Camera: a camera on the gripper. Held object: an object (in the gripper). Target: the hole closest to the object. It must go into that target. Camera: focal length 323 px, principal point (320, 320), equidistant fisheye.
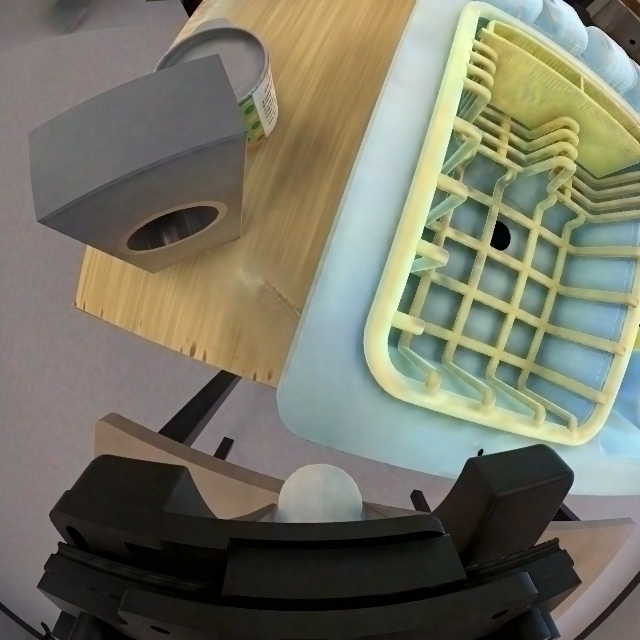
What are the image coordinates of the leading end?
(323, 475)
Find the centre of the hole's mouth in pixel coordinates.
(172, 229)
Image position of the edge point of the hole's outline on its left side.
(128, 248)
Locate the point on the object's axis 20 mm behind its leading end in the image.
(320, 505)
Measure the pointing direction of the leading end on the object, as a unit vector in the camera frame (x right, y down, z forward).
[0.05, -0.96, -0.27]
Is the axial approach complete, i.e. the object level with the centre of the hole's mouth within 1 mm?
No
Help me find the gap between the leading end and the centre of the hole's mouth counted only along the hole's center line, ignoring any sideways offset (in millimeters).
115.3
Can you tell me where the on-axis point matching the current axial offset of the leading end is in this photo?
(282, 482)
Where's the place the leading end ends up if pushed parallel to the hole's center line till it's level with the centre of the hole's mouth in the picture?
(212, 206)
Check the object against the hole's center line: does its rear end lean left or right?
Left
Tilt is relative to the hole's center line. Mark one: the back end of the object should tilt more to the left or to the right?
right
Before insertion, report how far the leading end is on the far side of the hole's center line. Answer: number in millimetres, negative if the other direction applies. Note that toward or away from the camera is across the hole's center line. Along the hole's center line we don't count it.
-9.4
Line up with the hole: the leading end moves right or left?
Left
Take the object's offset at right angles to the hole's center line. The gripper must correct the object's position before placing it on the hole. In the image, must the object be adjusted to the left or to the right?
To the left
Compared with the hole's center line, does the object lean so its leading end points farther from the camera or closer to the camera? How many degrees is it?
16 degrees closer
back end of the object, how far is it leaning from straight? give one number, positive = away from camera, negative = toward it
+16°
